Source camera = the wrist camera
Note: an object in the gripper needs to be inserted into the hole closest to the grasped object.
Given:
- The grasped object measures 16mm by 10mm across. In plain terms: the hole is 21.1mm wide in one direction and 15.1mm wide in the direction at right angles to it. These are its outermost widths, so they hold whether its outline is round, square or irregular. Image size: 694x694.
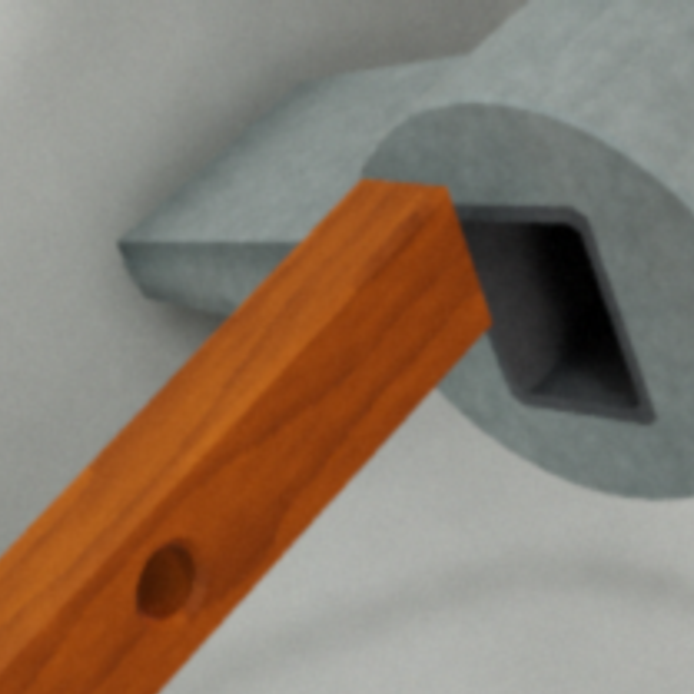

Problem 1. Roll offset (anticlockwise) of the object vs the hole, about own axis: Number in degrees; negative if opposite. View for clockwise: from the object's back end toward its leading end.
-6.9
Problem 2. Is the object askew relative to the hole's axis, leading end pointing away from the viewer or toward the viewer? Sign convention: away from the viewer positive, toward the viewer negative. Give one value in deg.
0.8
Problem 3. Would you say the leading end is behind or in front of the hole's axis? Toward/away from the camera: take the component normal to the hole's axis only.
in front
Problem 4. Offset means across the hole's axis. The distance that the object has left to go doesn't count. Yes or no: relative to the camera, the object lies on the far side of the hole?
No
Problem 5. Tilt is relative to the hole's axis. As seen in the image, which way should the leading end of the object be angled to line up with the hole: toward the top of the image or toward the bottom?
bottom
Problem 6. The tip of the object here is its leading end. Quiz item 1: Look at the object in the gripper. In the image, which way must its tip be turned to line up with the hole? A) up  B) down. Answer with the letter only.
B
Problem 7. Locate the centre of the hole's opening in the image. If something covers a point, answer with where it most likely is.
(546, 314)
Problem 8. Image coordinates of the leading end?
(430, 249)
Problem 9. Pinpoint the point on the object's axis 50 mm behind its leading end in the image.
(71, 635)
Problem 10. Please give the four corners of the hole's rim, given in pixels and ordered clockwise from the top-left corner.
(449, 219), (577, 224), (643, 410), (518, 391)
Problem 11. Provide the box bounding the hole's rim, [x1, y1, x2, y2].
[449, 219, 643, 410]
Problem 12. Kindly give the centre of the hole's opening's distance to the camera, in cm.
16.6 cm
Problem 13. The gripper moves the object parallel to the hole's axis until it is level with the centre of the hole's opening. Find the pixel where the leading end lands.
(491, 193)
